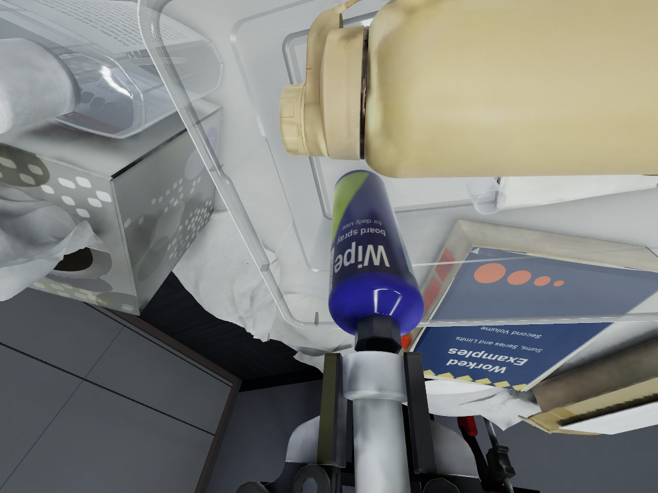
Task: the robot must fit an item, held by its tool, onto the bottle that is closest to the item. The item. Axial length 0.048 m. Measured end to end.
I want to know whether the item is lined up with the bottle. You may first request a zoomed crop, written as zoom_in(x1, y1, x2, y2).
zoom_in(200, 203, 490, 493)
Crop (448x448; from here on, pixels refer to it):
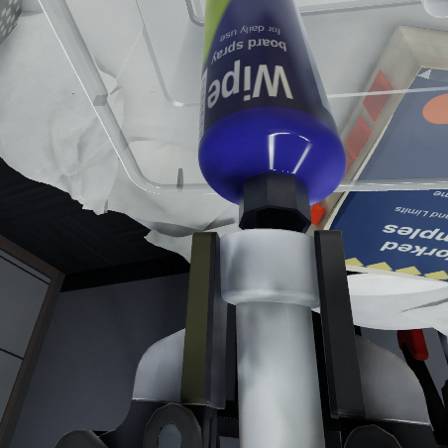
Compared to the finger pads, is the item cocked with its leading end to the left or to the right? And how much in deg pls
0 degrees
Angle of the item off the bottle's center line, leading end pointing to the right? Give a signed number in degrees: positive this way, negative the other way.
0
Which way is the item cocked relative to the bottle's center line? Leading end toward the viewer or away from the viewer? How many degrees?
Toward, 13 degrees
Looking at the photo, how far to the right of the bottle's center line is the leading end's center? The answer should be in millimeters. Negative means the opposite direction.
-1.8
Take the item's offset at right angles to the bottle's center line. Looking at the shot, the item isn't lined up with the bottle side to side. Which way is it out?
Left
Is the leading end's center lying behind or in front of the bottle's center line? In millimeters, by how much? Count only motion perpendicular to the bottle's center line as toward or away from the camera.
In front, 7.9 mm
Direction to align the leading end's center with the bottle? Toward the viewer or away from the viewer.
Away
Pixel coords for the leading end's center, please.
[268, 241]
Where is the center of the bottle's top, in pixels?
[274, 224]
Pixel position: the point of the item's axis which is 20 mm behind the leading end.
[271, 323]
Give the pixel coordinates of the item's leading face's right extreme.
[319, 243]
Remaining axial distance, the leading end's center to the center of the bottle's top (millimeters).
9.7 mm
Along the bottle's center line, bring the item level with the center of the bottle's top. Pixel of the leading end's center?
[267, 211]
